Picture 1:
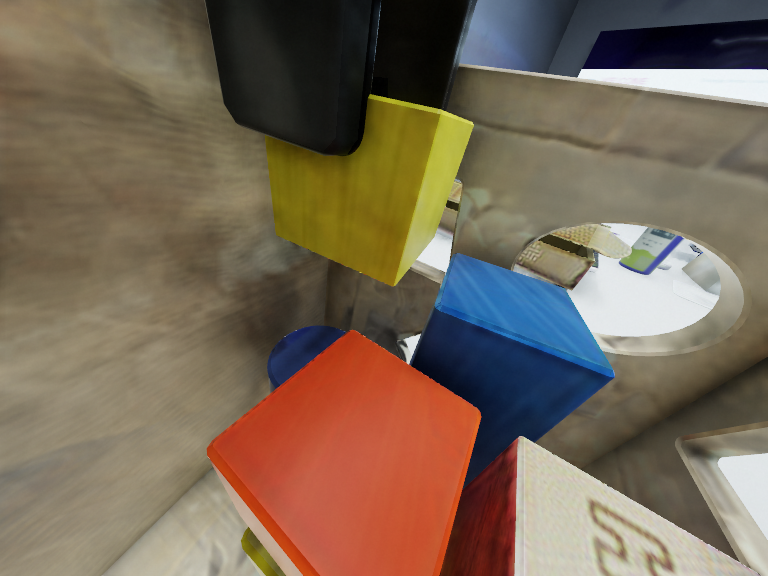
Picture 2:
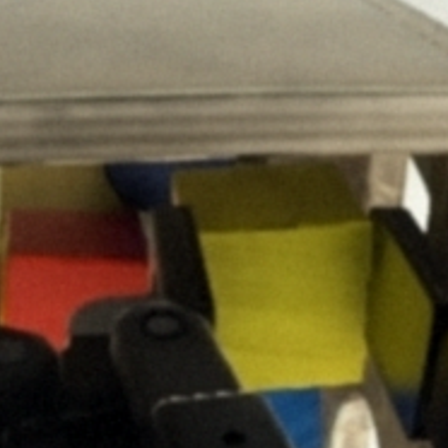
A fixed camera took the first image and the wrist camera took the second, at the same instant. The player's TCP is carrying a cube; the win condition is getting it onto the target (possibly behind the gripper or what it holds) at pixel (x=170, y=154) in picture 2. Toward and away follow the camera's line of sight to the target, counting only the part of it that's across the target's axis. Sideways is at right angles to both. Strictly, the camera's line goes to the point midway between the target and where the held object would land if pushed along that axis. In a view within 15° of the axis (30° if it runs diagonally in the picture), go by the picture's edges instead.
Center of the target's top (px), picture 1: [318, 355]
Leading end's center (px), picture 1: [364, 237]
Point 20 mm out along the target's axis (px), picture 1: [321, 306]
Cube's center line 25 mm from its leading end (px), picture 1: [382, 116]
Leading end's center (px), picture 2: [254, 240]
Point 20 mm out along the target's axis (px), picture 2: [184, 187]
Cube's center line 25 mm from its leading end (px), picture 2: [275, 304]
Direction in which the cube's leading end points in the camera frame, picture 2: [-0.04, -0.42, 0.91]
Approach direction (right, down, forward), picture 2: [-0.11, -0.40, 0.91]
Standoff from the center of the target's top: 38.2 mm
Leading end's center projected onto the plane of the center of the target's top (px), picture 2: [217, 169]
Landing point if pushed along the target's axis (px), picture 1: [348, 342]
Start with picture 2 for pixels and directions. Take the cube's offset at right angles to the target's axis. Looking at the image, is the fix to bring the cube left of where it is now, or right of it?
The fix is to bring it left.
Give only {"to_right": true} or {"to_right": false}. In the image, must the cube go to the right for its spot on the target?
{"to_right": false}
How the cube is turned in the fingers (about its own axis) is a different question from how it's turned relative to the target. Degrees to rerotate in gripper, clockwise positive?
+4°
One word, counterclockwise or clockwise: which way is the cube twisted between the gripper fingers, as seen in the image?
counterclockwise
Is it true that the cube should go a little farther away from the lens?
No
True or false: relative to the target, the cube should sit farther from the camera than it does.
False
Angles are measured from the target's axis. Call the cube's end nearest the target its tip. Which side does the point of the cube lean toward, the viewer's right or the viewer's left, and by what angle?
The viewer's right, 4°
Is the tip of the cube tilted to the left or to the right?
The tip is tilted to the right.
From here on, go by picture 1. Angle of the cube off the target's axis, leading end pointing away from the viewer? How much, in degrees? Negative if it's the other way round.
4
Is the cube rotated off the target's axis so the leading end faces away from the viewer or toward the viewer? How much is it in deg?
Away, 4 degrees
